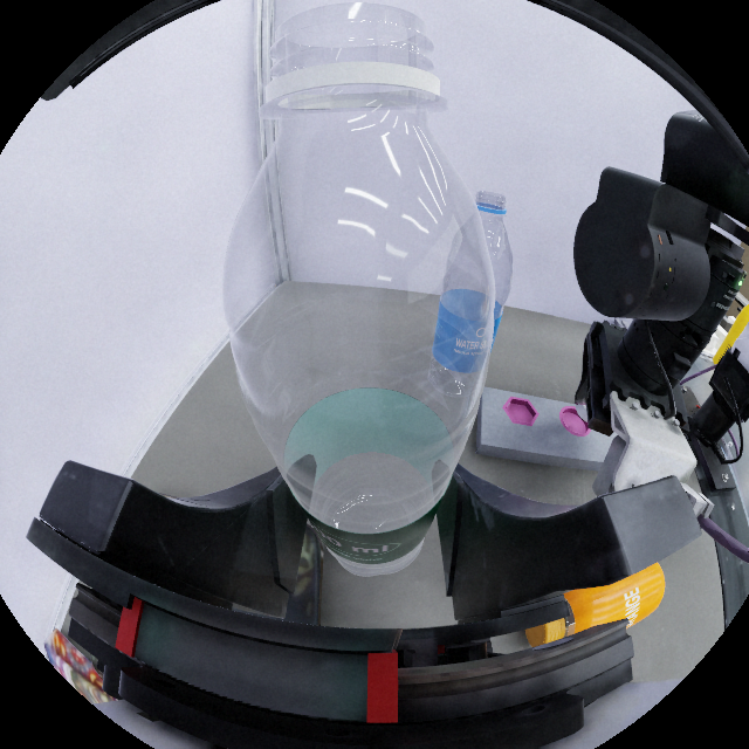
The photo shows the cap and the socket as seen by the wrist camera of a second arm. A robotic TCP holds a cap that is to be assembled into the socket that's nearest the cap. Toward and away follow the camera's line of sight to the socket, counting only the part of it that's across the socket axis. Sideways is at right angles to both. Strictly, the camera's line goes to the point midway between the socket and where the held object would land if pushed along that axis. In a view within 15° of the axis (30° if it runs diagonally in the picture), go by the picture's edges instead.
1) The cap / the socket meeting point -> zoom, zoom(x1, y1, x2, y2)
zoom(520, 380, 640, 500)
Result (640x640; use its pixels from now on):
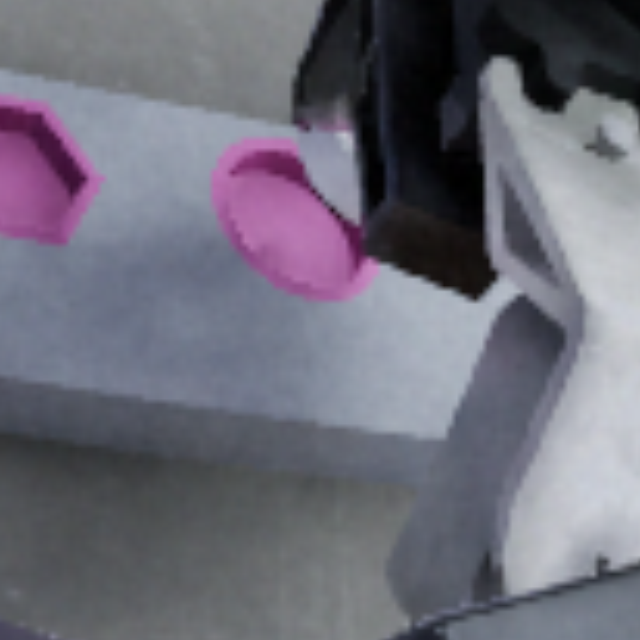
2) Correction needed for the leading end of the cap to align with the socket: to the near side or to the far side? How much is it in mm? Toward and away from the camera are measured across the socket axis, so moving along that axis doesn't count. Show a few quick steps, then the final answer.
Bottom at [365, 162], socket at [298, 216]
Gap along the axis ≈ 28.6 mm
Pushed straight in, it lands at [301, 252]
Its miss has a component of 25.6 px to the near side
Scale that way ≈ 2.99 px/mm
Offset = 25.6 / 2.99 = 8.6 mm
Answer: 8.6 mm to the far side
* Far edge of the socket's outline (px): [328, 173]
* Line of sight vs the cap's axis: 49°
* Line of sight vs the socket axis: 51°
